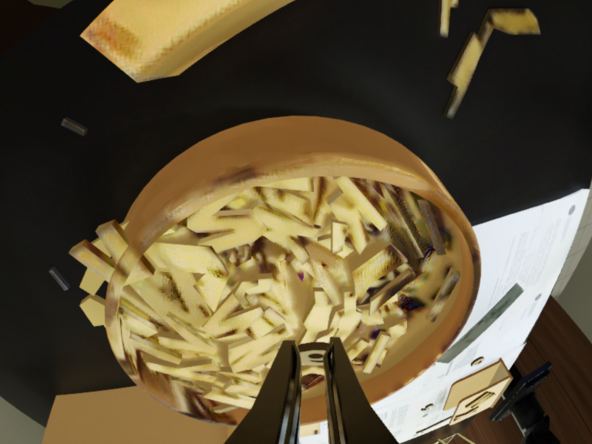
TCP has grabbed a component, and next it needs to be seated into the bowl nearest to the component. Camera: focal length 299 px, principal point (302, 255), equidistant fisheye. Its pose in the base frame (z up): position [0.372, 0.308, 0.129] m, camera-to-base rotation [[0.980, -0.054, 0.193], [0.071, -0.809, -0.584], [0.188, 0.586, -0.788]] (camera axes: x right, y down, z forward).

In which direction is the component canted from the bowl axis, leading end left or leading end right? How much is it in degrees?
14° right

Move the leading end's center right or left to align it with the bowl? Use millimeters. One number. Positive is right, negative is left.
-2

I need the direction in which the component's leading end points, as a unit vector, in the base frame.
[0.18, 0.26, -0.95]

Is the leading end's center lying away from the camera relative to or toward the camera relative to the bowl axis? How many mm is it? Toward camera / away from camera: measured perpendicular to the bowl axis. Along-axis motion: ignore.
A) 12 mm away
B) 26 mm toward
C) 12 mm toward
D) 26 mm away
C

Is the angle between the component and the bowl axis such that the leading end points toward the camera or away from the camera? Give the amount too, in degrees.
13° toward

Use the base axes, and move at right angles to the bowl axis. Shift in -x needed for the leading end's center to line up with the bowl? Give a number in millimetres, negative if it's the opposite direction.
0

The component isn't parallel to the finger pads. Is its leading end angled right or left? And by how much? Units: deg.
Can't tell exactly from this view: probably between 21° left and 8° right. I'd look again from closer, or from another side.

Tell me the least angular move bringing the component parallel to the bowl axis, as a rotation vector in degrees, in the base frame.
[-15, 11, 0]
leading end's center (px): (314, 350)
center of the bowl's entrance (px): (309, 356)
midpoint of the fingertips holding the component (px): (314, 354)
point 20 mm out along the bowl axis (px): (320, 401)
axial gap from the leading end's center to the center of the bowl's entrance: 6 mm
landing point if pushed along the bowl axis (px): (311, 338)
